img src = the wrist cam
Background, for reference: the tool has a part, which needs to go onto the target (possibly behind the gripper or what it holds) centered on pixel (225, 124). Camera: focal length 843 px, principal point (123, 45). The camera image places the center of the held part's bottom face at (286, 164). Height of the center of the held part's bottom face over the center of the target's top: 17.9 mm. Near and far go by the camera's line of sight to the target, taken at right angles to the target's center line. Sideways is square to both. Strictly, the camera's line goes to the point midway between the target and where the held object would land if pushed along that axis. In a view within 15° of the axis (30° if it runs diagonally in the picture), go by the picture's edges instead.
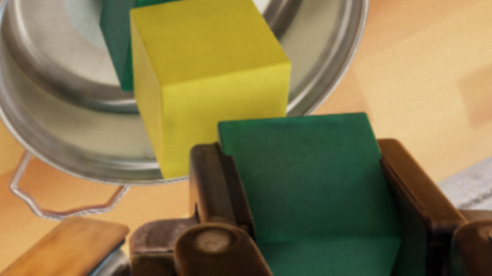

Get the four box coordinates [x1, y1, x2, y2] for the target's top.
[160, 62, 293, 182]
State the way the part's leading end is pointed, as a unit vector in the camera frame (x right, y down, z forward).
[-0.04, -0.65, 0.76]
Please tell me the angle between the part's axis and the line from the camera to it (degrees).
50°
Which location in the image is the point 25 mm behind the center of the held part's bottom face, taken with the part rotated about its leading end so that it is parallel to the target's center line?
(337, 261)
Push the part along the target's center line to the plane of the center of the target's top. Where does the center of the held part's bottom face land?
(256, 107)
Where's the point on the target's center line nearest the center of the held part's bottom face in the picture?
(253, 182)
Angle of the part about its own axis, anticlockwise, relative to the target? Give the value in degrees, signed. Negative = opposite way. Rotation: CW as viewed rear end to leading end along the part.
0
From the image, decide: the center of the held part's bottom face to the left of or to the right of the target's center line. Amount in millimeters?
Right, 7.7 mm
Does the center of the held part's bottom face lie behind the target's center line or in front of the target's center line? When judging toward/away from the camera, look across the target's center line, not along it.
In front
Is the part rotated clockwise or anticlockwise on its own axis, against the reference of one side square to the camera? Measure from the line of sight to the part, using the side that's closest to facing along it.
Clockwise
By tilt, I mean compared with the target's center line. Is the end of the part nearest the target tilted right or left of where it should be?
right
